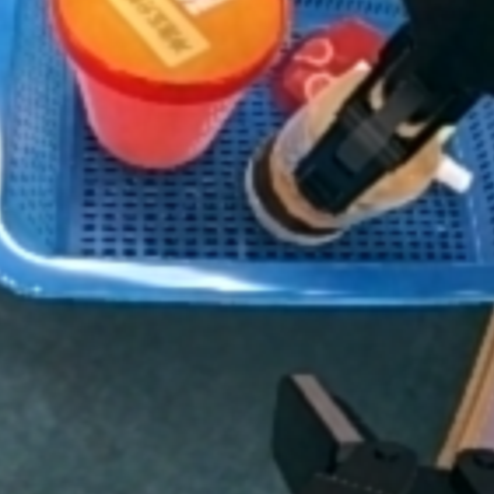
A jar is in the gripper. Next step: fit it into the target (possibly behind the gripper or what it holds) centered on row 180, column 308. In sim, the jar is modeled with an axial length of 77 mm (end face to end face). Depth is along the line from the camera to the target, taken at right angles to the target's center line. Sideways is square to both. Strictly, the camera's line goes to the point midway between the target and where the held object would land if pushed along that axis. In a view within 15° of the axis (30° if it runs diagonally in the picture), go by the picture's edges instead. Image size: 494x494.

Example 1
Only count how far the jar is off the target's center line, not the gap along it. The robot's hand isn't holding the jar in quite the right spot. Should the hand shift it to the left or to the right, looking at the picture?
It should shift it to the left.
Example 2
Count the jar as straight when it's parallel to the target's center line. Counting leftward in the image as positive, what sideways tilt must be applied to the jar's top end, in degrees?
11°
